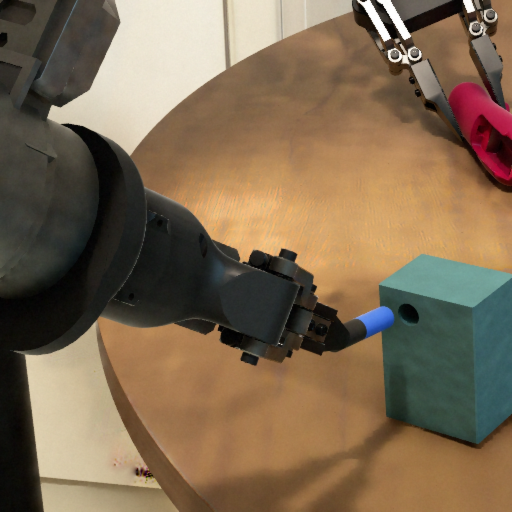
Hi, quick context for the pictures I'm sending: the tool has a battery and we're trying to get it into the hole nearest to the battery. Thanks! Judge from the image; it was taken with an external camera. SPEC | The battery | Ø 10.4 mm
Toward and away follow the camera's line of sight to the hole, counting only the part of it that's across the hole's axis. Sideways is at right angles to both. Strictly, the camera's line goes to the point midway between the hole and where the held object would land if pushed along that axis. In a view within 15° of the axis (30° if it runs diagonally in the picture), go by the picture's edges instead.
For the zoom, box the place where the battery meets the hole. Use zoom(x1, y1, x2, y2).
zoom(350, 270, 450, 370)
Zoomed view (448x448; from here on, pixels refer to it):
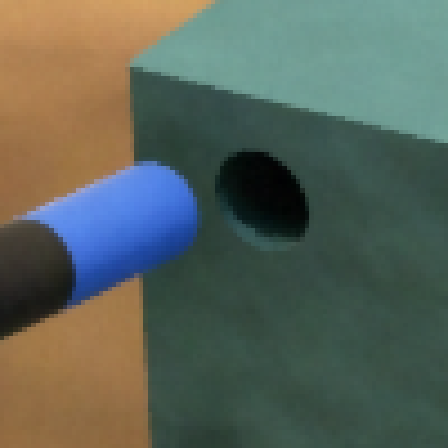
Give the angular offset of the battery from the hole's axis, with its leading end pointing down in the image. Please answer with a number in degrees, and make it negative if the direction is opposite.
6.7
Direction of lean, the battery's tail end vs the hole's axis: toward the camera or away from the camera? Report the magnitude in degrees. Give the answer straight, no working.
7.1 degrees toward
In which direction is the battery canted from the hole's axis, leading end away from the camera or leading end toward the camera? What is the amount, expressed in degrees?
7.1 degrees away
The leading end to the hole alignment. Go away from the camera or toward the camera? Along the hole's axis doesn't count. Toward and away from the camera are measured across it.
Toward
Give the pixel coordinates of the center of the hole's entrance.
x=261, y=201
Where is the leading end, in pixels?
x=163, y=208
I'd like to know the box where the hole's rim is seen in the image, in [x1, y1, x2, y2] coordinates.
[215, 150, 308, 251]
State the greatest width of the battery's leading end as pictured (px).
100
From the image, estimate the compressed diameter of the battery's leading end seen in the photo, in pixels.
80
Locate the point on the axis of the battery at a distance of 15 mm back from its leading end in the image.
x=82, y=244
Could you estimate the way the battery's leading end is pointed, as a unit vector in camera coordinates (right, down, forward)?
[0.60, -0.22, 0.77]
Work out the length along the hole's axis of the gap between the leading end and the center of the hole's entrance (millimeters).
7.9
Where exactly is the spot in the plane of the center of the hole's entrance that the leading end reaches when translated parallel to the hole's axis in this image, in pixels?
x=205, y=177
